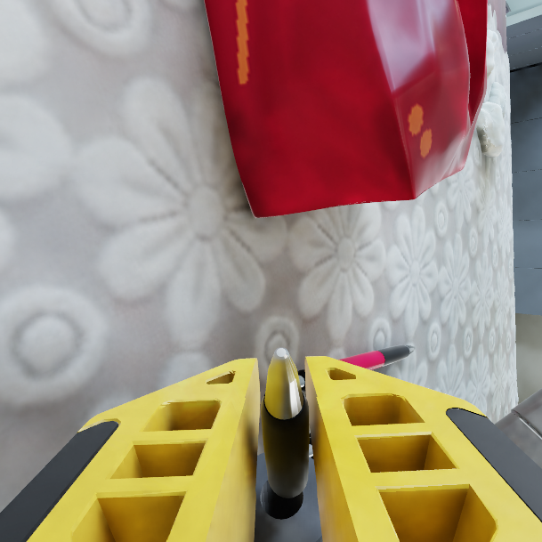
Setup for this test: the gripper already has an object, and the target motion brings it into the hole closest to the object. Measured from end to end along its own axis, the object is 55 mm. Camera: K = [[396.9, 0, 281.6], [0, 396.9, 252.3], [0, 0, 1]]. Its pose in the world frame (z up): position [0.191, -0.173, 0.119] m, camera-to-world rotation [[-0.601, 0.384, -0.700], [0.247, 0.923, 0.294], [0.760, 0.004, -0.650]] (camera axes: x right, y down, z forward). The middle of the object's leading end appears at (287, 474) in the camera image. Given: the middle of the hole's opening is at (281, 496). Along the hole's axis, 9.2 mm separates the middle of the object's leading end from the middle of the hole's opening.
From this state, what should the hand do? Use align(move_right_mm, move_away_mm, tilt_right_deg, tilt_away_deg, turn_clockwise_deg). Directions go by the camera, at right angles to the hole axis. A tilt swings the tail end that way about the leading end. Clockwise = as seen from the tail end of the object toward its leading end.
align(-1.9, 0.3, 0, 16, 0)
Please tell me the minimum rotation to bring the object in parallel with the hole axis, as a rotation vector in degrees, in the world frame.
[10, -3, -12]
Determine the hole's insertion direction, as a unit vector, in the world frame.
[0.00, 0.96, -0.27]
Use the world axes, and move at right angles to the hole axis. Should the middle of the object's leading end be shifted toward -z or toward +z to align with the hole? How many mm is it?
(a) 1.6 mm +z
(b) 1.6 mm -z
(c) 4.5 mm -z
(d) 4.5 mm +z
b
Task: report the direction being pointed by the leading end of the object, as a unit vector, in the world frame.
[-0.21, 0.88, -0.42]
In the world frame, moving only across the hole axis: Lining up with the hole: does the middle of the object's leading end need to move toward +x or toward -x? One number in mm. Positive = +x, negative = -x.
1.0
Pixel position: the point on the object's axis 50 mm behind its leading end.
(282, 370)
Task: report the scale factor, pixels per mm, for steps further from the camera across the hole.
3.8
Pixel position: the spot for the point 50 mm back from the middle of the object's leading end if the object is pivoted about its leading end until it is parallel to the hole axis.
(279, 314)
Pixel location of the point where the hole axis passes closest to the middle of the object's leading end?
(279, 474)
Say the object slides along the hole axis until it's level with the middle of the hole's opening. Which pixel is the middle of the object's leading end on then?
(288, 496)
